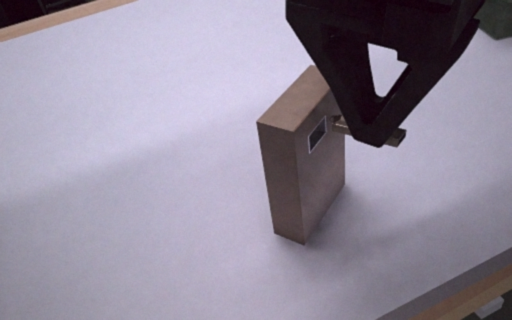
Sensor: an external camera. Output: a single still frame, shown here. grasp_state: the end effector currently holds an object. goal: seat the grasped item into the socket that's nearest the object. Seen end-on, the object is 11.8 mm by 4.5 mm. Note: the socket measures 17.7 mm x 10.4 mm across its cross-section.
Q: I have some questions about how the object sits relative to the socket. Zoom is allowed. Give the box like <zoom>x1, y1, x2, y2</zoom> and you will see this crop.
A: <zoom>280, 30, 430, 180</zoom>
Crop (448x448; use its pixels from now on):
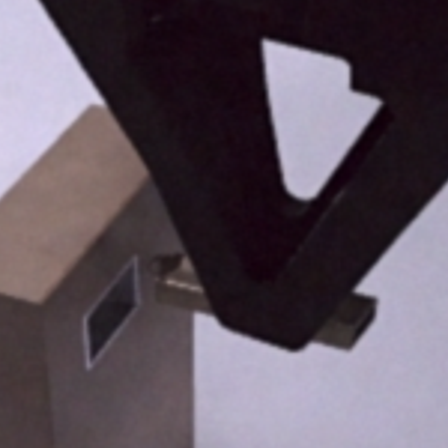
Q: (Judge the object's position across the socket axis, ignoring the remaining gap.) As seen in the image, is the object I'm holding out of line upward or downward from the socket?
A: upward
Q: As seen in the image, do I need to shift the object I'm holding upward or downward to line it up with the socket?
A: downward
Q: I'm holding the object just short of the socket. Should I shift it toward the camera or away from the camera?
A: I should shift it toward the camera.
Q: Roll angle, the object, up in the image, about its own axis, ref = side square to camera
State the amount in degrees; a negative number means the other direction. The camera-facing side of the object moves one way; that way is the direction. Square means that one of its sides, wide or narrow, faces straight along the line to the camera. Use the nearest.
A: -30
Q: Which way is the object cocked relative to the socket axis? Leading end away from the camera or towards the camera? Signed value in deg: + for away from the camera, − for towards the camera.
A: 1
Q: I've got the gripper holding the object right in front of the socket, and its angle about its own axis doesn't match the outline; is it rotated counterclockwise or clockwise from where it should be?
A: It's rotated 10° clockwise from where it should be.
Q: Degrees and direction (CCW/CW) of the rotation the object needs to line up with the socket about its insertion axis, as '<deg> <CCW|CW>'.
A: 10 CCW
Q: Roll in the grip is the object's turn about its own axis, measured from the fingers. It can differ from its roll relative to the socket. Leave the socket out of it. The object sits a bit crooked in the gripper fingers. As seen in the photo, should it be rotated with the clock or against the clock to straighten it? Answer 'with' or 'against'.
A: against
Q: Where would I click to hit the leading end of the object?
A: (149, 271)
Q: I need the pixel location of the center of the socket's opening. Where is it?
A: (112, 311)
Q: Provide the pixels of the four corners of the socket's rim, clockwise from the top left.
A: (134, 258), (136, 306), (89, 365), (86, 317)
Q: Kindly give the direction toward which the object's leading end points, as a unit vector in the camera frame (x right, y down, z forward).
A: [-0.83, -0.27, 0.49]
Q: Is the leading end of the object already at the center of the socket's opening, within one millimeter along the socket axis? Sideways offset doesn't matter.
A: No
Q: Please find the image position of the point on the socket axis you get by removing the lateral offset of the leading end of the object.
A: (128, 316)
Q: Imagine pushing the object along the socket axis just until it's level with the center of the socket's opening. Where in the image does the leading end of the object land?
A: (133, 267)
